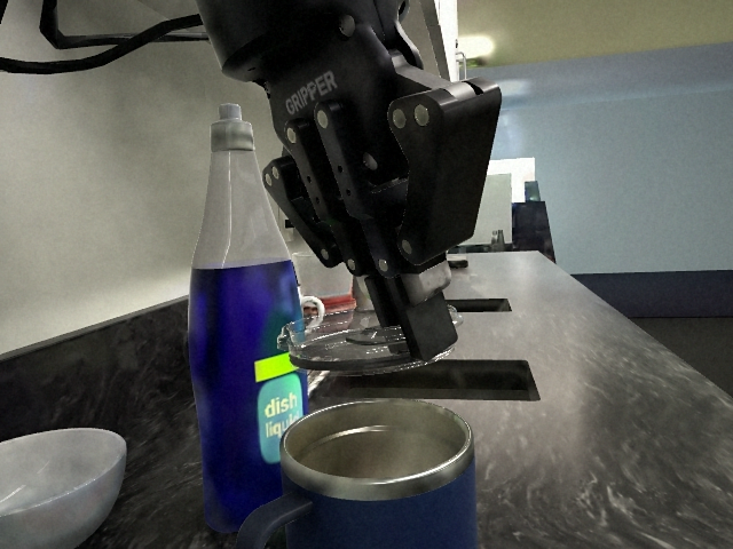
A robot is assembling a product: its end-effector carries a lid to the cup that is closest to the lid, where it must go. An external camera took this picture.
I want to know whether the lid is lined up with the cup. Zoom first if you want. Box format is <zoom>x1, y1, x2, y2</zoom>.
<zoom>180, 190, 510, 520</zoom>
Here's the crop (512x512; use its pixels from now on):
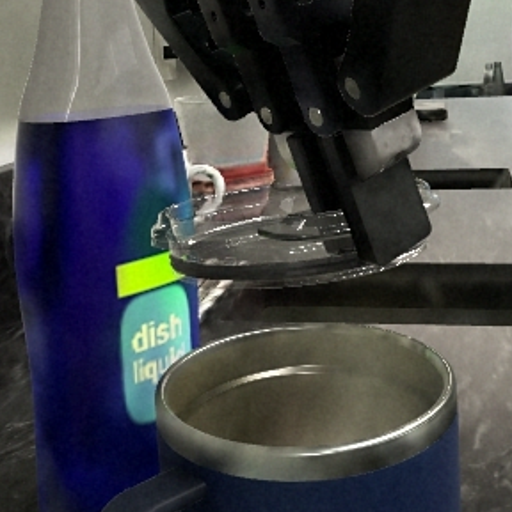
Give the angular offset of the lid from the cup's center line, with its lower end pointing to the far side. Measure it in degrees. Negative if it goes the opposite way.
-4
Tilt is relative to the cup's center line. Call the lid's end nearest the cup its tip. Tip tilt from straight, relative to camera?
4° toward the camera.
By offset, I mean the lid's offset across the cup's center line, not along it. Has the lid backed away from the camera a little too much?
Yes
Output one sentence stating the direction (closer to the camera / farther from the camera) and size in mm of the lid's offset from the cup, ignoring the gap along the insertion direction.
The lid is 17.4 mm farther from the camera.
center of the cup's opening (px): (304, 374)
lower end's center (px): (300, 255)
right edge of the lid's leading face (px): (425, 241)
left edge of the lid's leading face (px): (174, 269)
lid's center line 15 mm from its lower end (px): (294, 208)
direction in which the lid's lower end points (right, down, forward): [0.11, 0.99, 0.05]
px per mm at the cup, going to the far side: 1.4
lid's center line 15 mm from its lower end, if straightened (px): (297, 209)
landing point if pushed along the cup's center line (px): (305, 352)
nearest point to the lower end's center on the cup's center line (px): (298, 271)
